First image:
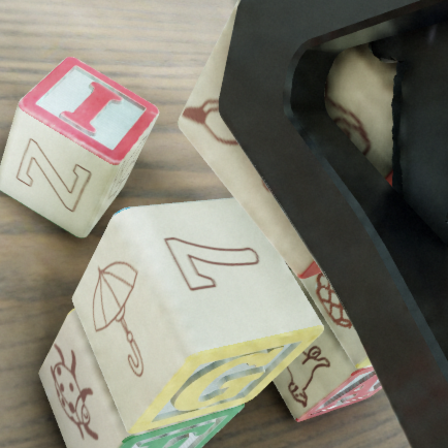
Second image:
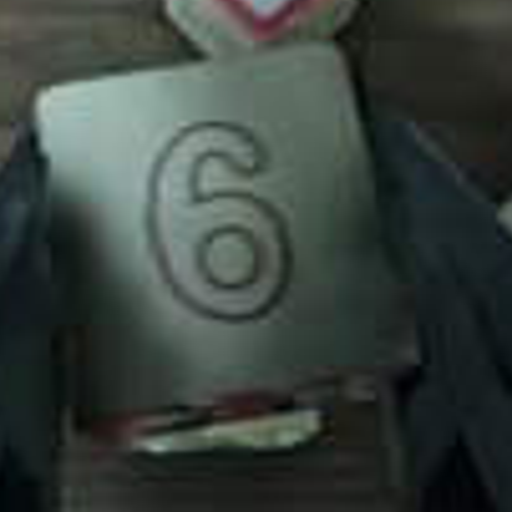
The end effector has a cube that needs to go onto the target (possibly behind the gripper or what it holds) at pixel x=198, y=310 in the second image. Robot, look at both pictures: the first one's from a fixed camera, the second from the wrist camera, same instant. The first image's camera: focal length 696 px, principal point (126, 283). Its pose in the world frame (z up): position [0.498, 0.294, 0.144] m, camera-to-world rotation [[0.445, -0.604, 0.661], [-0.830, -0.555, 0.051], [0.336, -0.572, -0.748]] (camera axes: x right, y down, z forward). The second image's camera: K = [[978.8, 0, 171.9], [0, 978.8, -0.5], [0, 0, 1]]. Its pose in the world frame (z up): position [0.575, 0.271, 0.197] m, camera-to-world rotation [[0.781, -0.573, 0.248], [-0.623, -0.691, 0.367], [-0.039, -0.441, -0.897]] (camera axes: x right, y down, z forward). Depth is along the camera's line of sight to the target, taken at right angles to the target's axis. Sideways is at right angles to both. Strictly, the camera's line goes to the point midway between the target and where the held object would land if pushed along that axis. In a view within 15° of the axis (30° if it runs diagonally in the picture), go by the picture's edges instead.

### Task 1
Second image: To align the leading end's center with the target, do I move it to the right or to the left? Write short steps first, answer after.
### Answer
Leading end at (215, 283), target at (198, 310)
Gap along the axis ≈ 21.1 mm
Pushed straight on, it lands at (215, 312)
Its miss has a component of 16.8 px to the right
Scale that way ≈ 7.46 px/mm
Offset = 16.8 / 7.46 = 2.3 mm
Answer: left

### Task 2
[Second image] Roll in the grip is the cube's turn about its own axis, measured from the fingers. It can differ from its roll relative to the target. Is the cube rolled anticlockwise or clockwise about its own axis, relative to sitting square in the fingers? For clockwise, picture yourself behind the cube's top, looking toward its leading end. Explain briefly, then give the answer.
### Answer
Across its leading end, its midline runs from (89, 306) to (340, 261)
Square in the fingers, that would run from (88, 289) to (343, 278)
So it's rolled about 8° anticlockwise
Answer: anticlockwise

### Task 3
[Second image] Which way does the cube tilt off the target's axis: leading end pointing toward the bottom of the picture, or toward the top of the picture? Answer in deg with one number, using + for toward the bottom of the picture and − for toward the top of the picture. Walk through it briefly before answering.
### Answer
Leading end at (215, 283)
20 mm back along its center line: (215, 242)
If it were straight, that would be at (215, 246)
The difference has a component of 4.1 px toward the top of the picture
At about 10.45 px/mm, that's 4.1 / 10.45 = 0.4 mm
Its top leans asin(0.4 / 20) = 1° that way, so its leading end points toward the bottom of the picture
Answer: 1

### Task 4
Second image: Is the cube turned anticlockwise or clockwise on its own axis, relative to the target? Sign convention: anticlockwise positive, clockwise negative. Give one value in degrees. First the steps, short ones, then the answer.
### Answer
Across its leading end, its midline runs from (89, 306) to (340, 261)
Matched to the target, that would run from (88, 285) to (343, 282)
So it's rolled about 9° anticlockwise
Answer: 9
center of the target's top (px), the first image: (223, 266)
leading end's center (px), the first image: (297, 184)
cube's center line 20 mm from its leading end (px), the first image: (376, 78)
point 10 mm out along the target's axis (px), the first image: (251, 230)
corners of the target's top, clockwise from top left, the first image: (117, 205), (249, 194), (329, 327), (192, 357)
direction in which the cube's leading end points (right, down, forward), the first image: [-0.33, 0.59, 0.74]
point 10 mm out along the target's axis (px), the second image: (197, 297)
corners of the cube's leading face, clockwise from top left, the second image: (74, 180), (310, 139), (373, 399), (107, 448)
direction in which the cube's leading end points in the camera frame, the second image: [0.04, 0.46, 0.89]
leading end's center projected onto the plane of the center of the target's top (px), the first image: (235, 266)

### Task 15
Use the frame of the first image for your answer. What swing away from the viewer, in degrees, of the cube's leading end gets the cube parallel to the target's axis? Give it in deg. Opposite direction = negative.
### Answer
1

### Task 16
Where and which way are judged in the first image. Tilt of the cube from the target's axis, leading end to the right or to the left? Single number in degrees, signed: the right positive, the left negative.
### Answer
1
